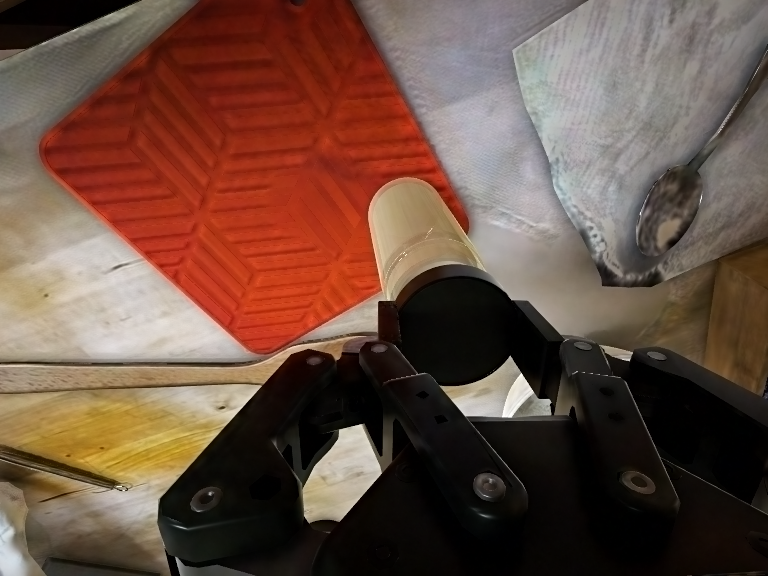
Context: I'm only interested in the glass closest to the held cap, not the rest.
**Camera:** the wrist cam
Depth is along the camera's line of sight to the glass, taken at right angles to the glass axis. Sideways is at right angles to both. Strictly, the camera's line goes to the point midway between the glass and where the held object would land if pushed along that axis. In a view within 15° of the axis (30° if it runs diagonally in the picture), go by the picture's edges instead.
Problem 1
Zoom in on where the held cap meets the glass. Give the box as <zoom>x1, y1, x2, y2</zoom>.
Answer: <zoom>350, 180, 550, 380</zoom>
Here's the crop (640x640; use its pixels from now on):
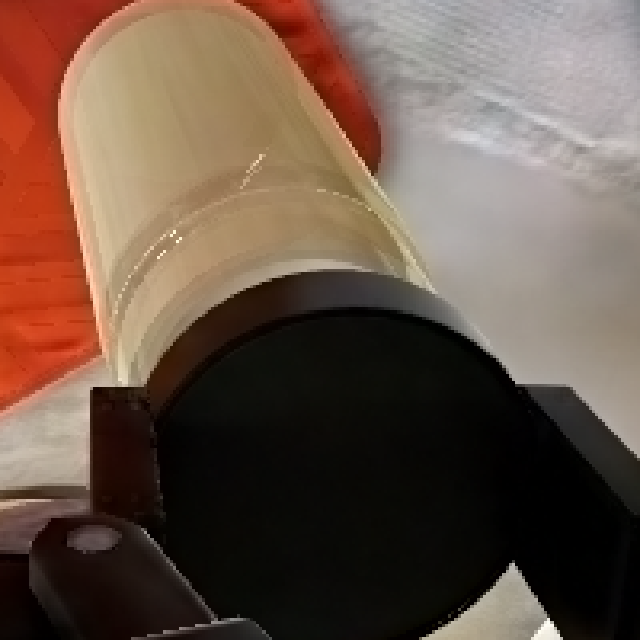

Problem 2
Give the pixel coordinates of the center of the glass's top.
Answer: [292, 388]

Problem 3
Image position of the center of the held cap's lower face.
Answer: [321, 448]

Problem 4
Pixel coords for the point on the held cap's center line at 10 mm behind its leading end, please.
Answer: [335, 487]

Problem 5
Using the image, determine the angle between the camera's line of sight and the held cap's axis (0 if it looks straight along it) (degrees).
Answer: 31 deg

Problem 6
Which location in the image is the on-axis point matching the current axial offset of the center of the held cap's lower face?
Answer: [309, 428]

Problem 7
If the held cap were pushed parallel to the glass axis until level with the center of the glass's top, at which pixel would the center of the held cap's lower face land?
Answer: [304, 407]

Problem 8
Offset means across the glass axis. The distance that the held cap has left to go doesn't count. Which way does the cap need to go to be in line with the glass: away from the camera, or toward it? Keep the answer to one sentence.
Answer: It needs to go toward the camera.

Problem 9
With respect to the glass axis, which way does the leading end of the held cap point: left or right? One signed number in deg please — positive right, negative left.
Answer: 1

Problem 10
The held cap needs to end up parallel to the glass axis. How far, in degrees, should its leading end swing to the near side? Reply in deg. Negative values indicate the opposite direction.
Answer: 9
